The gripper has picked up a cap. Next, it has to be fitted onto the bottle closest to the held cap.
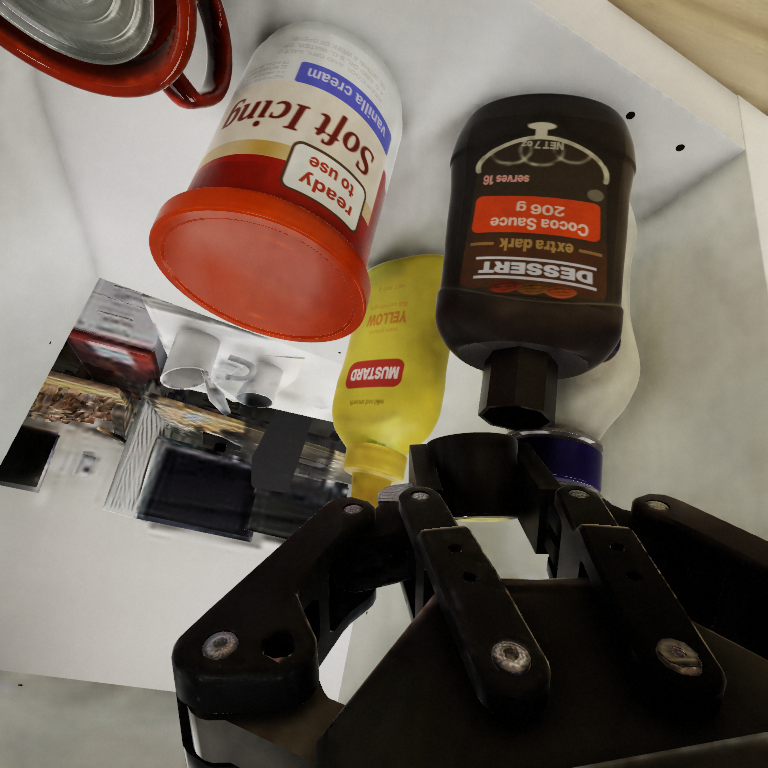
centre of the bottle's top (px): (515, 418)
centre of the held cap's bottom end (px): (470, 443)
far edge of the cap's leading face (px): (470, 452)
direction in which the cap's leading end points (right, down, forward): [-0.01, -0.94, 0.35]
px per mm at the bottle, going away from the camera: 1.0
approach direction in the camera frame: [0.20, -0.90, 0.38]
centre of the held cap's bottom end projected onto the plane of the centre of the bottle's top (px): (474, 414)
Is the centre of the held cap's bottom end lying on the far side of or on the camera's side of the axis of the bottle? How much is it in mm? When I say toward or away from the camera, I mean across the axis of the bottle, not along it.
far side, 1.0 mm
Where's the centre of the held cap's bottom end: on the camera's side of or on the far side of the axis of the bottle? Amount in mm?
far side, 1.0 mm
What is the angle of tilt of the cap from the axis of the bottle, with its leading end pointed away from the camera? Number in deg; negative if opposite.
-4
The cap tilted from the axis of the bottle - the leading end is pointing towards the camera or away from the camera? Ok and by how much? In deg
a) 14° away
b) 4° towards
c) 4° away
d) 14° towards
b
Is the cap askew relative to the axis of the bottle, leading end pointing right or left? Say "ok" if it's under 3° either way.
left
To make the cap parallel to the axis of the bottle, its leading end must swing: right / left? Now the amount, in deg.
right, 11°
